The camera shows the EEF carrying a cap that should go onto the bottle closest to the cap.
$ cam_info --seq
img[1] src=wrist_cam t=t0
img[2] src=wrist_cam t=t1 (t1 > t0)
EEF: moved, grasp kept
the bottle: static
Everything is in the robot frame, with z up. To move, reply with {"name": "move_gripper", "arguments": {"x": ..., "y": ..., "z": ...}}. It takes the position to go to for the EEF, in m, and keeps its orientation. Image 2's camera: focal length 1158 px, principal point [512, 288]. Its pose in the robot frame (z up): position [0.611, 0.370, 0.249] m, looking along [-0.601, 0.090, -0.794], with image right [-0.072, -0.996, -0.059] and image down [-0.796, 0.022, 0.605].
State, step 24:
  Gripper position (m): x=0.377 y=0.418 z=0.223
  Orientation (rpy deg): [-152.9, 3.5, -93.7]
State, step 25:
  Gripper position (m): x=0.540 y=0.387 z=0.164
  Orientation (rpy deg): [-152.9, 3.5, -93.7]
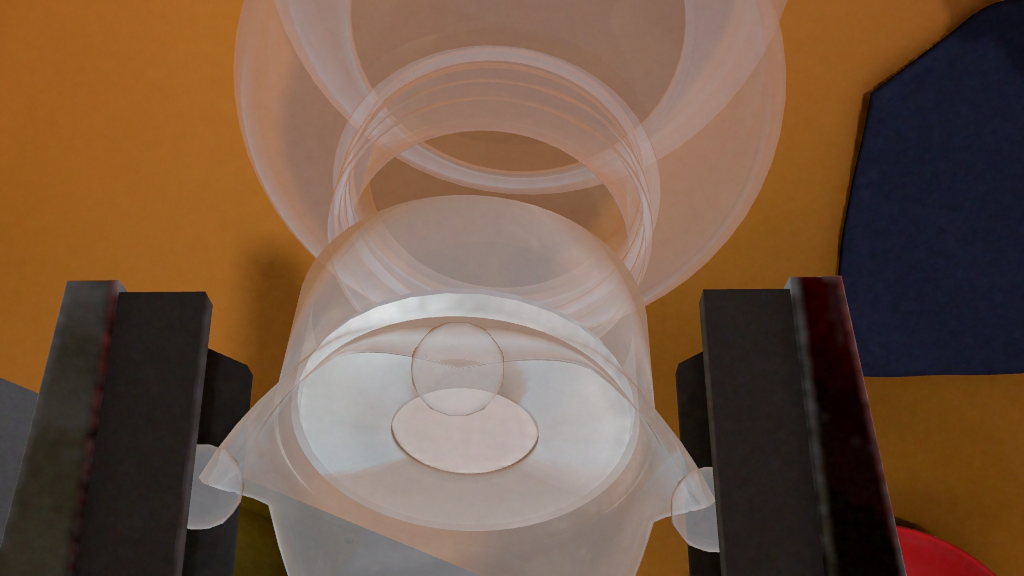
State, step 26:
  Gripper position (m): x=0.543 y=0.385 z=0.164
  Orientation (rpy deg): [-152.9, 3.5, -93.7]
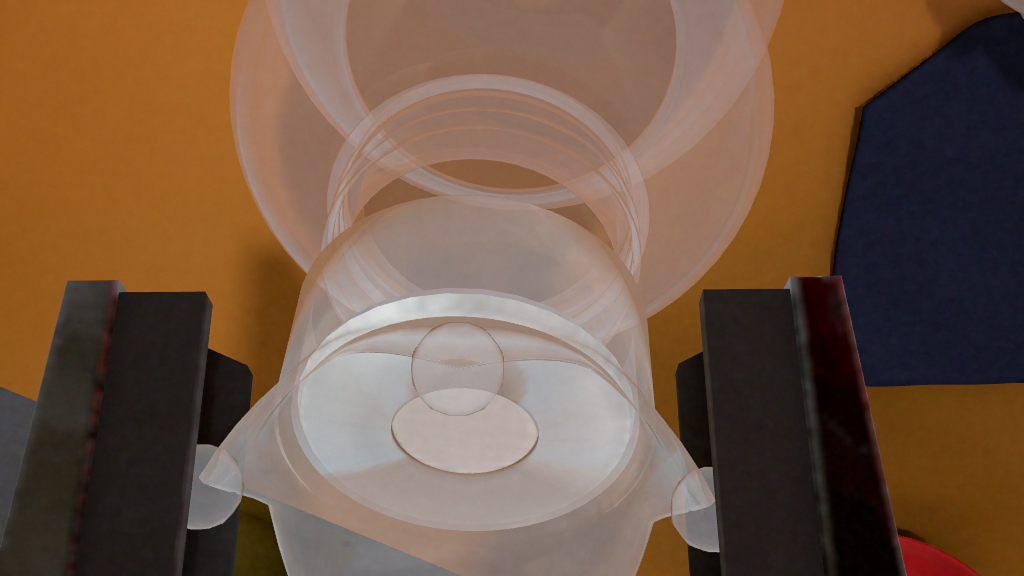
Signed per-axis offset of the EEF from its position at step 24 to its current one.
x=0.166 y=-0.033 z=-0.059
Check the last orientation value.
[-152.9, 3.5, -93.7]
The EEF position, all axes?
x=0.543 y=0.385 z=0.164
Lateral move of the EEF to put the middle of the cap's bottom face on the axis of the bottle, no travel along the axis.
{"name": "move_gripper", "arguments": {"x": 0.543, "y": 0.385, "z": 0.164}}
